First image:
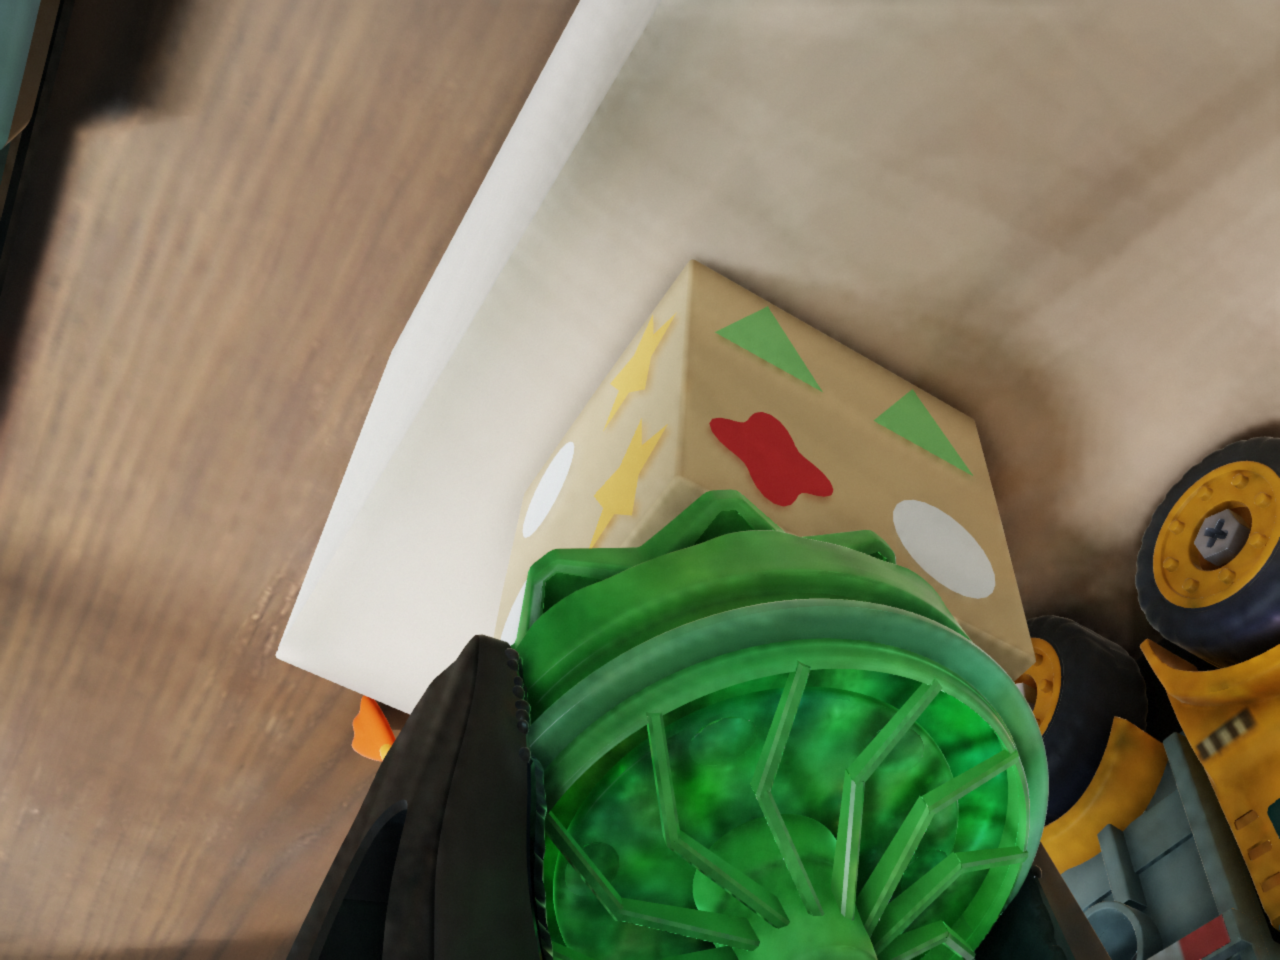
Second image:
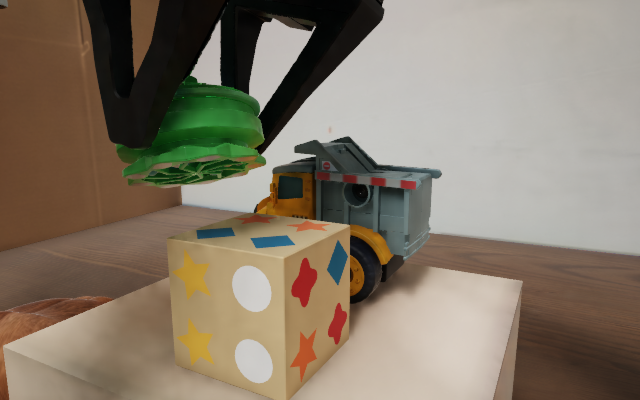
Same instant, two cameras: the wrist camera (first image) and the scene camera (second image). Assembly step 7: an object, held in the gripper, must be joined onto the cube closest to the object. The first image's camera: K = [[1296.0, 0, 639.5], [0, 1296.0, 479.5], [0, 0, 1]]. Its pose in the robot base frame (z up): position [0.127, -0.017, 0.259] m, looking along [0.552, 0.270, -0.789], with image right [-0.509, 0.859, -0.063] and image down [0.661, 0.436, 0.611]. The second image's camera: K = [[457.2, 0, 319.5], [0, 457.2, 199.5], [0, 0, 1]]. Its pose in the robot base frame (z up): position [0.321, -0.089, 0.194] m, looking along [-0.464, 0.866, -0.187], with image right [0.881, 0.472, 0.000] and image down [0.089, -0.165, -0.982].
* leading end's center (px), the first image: (696, 713)
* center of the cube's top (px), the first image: (743, 704)
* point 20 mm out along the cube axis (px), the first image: (743, 843)
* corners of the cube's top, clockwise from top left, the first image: (675, 477), (1043, 666), (794, 878), (468, 739)
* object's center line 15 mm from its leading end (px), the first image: (742, 819)
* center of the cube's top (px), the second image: (263, 229)
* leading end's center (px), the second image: (197, 173)
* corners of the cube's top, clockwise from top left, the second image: (164, 236), (249, 210), (351, 222), (283, 256)
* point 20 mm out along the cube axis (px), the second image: (262, 176)
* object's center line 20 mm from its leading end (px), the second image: (188, 118)
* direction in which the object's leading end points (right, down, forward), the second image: [0.18, 0.98, -0.10]
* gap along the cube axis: 22 mm
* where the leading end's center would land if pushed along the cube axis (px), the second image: (200, 233)
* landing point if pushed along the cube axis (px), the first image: (701, 564)

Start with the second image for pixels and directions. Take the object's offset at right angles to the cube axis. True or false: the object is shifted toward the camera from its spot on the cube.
True

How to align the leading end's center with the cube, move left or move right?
right

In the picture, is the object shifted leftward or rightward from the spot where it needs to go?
It's shifted leftward.

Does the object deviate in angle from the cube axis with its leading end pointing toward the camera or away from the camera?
toward

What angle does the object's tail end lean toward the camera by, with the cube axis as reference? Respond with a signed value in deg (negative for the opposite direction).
-18

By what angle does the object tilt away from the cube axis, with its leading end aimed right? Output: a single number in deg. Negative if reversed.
7

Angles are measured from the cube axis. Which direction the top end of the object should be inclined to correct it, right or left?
It should be inclined to the right.

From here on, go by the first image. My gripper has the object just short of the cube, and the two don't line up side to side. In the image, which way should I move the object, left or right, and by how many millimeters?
Right, 5 mm

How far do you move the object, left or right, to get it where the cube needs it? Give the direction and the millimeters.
5 mm right
